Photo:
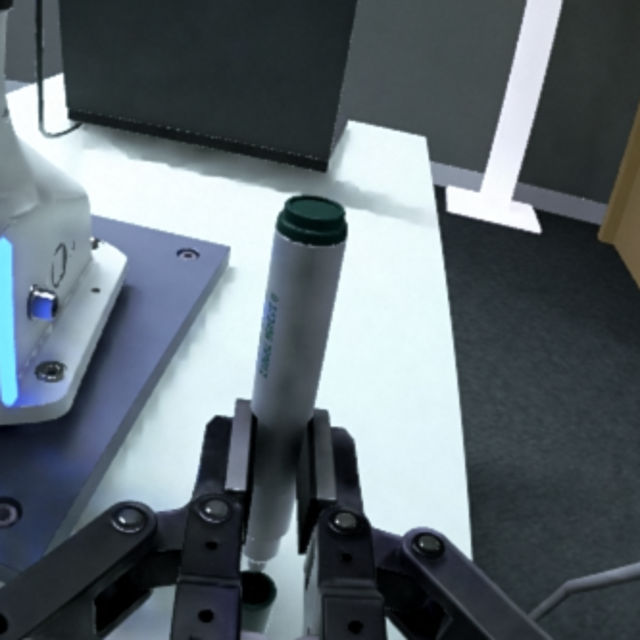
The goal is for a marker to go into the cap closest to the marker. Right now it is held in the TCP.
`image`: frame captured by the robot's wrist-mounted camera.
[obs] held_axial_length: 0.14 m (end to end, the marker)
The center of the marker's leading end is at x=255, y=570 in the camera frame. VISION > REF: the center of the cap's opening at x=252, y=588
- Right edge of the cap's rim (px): x=272, y=592
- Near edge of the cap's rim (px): x=249, y=604
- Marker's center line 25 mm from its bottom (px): x=262, y=529
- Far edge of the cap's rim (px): x=255, y=573
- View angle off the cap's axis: 32 degrees
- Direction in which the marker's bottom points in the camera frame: [-0.15, 0.90, 0.42]
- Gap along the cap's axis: 3 mm
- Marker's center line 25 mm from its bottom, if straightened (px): x=263, y=529
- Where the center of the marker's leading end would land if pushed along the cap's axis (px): x=254, y=575
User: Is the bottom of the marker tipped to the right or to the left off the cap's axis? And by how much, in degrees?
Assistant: 1 degree right
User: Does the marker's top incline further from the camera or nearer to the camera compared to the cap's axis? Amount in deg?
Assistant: 0 degrees
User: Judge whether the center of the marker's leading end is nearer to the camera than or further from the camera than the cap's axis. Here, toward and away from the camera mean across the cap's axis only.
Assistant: Further
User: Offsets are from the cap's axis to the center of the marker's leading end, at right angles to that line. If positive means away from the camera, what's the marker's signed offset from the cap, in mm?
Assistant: +6 mm
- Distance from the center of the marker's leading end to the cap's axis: 6 mm
